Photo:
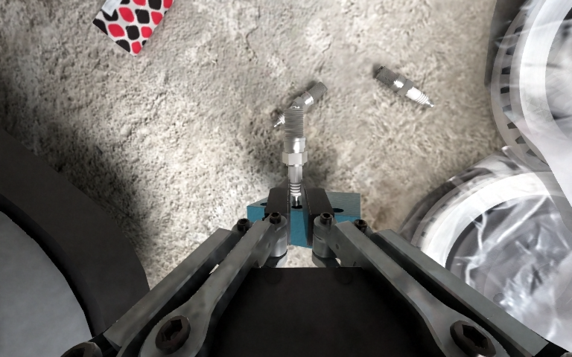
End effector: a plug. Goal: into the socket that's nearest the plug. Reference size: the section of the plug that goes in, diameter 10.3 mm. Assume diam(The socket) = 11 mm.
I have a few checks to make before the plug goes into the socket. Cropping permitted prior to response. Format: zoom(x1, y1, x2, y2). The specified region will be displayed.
zoom(250, 150, 350, 250)
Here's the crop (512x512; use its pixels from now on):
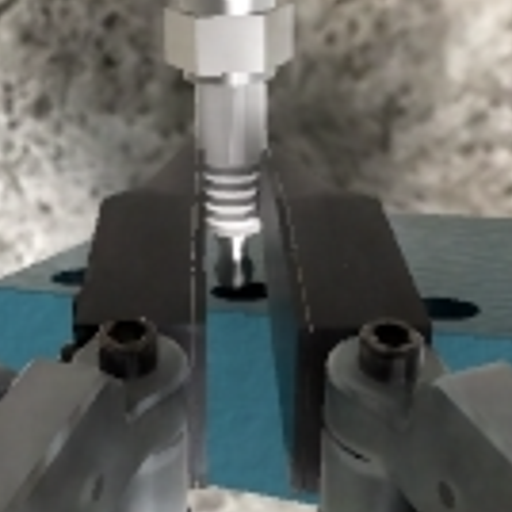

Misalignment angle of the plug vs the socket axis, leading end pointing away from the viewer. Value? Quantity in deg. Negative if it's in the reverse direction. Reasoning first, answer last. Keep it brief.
If it were straight, the plug would be seen about 75° from end-on
It's seen about 62° from end-on
Its back end leans 75 - 62 = 13° toward the viewer, so its leading end points away from the viewer
Answer: +13

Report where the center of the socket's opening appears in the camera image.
[245, 291]

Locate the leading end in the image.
[234, 279]

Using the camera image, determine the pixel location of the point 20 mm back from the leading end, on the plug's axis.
[231, 162]

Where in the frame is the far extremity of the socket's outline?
[244, 281]

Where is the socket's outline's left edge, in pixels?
[210, 291]

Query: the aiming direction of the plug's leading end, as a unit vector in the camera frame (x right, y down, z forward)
[0.04, 0.94, 0.33]

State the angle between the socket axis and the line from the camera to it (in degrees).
74

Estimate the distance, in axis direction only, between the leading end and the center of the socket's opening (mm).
2.0

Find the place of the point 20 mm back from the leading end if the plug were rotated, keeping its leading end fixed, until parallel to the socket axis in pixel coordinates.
[231, 155]

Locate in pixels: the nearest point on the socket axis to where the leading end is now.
[244, 279]

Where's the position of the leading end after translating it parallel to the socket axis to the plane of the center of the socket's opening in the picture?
[235, 291]
